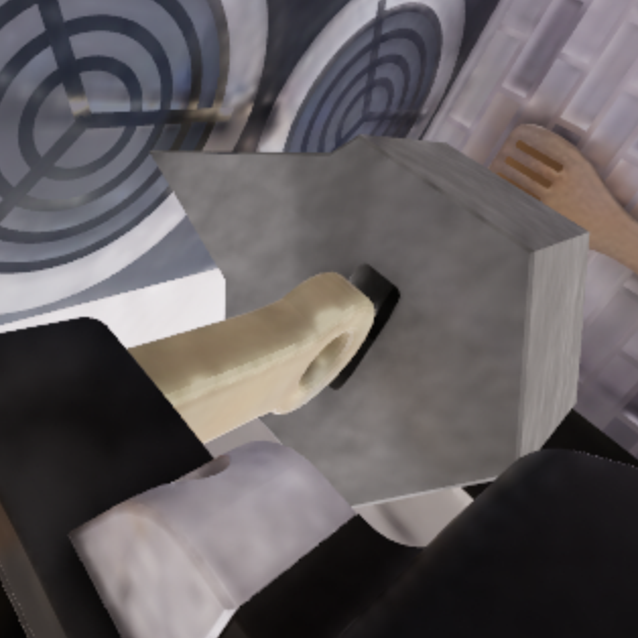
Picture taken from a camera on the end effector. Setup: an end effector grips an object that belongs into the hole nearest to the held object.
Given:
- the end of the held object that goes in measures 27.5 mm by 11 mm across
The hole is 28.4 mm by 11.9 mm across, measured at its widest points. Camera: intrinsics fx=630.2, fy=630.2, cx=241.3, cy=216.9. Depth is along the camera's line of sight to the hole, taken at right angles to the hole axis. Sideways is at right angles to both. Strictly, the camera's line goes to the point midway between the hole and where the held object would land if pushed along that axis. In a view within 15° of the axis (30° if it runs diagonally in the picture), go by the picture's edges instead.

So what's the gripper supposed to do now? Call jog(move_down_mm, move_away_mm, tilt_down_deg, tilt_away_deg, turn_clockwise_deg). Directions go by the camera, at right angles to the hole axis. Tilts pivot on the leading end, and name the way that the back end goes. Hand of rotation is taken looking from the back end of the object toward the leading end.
jog(0.2, 2.3, 1, -1, -1)
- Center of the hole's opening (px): (349, 328)
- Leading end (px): (345, 328)
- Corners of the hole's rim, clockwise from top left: (361, 258), (405, 294), (338, 395), (300, 358)
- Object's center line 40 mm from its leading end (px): (211, 375)
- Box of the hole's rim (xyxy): [300, 258, 405, 395]
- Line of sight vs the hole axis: 32.1 degrees
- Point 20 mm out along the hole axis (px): (296, 348)
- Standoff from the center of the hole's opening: 5.3 mm
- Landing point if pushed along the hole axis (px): (357, 324)
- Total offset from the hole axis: 2.3 mm
